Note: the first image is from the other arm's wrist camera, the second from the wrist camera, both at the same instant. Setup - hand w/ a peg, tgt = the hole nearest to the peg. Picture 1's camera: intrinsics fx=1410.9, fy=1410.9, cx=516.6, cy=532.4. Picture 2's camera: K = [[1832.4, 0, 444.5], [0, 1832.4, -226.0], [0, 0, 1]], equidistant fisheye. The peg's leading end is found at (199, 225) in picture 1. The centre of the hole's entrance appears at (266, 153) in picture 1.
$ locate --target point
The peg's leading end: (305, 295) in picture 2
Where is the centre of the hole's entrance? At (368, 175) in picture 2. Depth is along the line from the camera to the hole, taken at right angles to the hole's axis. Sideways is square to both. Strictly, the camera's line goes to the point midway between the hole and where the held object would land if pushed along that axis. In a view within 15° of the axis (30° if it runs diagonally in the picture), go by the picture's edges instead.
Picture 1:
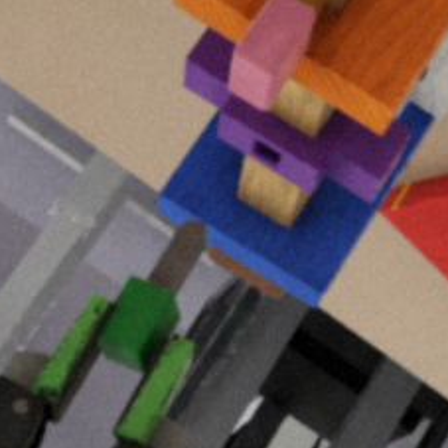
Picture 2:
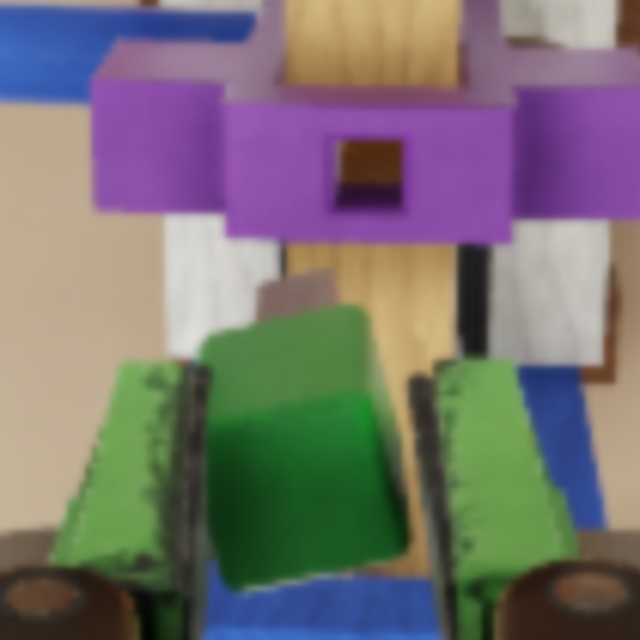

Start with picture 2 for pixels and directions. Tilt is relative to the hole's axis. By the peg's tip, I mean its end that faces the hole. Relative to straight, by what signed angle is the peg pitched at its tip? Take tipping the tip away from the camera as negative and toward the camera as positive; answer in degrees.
-4°
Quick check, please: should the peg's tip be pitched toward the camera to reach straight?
Yes
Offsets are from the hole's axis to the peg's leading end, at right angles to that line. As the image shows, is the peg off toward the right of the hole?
No
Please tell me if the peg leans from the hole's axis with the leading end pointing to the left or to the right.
left
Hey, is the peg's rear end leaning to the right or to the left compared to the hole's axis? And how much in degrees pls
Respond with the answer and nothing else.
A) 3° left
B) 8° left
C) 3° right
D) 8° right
C
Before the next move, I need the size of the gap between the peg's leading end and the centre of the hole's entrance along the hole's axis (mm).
32.4 mm
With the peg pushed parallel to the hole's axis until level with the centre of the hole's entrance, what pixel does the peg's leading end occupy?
(323, 197)
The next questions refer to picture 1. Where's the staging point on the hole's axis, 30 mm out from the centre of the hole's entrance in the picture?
(219, 224)
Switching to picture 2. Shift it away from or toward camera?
Toward
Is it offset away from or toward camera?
Away
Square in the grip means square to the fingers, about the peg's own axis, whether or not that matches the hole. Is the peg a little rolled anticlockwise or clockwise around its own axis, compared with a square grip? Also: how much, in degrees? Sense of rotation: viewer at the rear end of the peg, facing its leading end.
anticlockwise, 14°
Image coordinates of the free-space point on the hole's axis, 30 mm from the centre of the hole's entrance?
(357, 261)
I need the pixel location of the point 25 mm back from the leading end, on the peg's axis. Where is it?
(301, 379)
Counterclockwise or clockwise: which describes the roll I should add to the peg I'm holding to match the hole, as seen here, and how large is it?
Clockwise, 14°.
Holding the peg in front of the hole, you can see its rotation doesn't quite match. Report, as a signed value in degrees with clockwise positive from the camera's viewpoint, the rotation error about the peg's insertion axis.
-14 degrees
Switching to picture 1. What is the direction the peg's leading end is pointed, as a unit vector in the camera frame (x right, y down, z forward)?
[0.39, -0.85, 0.35]
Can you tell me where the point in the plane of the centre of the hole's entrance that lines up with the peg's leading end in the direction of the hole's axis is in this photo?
(251, 149)
